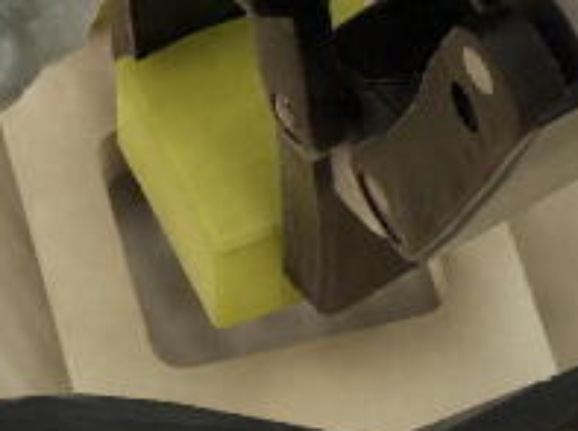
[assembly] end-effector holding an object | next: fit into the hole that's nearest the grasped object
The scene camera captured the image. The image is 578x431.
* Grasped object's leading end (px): [284, 197]
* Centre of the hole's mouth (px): [271, 219]
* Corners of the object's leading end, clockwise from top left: [115, 143], [348, 63], [455, 251], [216, 335]
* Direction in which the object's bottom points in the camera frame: [0.00, 0.57, 0.82]
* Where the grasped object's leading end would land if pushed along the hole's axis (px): [284, 212]
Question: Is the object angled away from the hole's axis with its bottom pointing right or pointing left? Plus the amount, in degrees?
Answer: Left, 2 degrees
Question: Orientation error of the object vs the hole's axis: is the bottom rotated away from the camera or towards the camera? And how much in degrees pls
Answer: Towards, 3 degrees
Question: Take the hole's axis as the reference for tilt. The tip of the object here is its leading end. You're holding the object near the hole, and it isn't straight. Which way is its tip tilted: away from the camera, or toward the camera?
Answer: toward
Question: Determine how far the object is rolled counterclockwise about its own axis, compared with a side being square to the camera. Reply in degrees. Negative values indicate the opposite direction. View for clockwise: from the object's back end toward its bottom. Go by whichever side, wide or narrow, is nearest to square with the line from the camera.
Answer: 24
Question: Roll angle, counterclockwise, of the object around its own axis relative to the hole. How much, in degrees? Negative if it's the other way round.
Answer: 10
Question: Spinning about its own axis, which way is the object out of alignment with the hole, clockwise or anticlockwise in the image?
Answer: It's out anticlockwise.
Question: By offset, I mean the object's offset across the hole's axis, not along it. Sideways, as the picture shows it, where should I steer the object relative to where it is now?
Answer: Further left
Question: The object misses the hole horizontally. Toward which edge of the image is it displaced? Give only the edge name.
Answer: right
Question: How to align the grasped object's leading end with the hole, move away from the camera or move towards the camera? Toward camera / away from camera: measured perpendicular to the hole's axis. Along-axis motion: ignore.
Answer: Towards
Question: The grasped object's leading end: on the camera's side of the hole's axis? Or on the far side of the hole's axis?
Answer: Far side
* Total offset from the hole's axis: 0.0019 m
